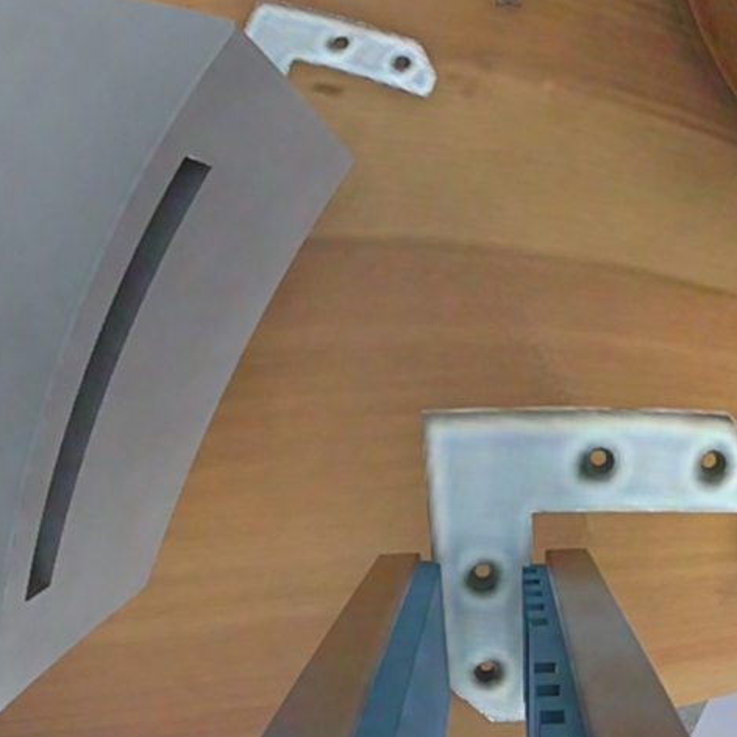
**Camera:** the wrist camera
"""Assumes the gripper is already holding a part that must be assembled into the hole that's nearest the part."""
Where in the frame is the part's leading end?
[421, 411]

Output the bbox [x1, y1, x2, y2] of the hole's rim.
[24, 153, 212, 604]

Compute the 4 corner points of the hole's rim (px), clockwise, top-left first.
[186, 153], [212, 166], [50, 586], [24, 604]

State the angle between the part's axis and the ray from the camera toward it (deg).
90

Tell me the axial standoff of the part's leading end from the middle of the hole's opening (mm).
31.2

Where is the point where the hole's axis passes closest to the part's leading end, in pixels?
[332, 540]

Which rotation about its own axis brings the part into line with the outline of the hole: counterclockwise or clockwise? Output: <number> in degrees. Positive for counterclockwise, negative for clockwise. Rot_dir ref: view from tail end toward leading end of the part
-1

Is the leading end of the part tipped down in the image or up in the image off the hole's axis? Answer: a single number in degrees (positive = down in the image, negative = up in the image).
-10

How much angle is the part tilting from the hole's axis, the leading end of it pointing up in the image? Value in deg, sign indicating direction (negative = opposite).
10

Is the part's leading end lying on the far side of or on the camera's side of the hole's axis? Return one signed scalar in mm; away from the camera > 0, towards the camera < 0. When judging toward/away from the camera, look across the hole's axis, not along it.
15.6

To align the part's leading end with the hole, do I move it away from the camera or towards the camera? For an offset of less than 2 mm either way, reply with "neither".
Towards

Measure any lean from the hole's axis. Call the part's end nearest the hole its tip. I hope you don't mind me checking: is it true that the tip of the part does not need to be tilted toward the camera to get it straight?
Yes

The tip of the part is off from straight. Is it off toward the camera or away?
toward
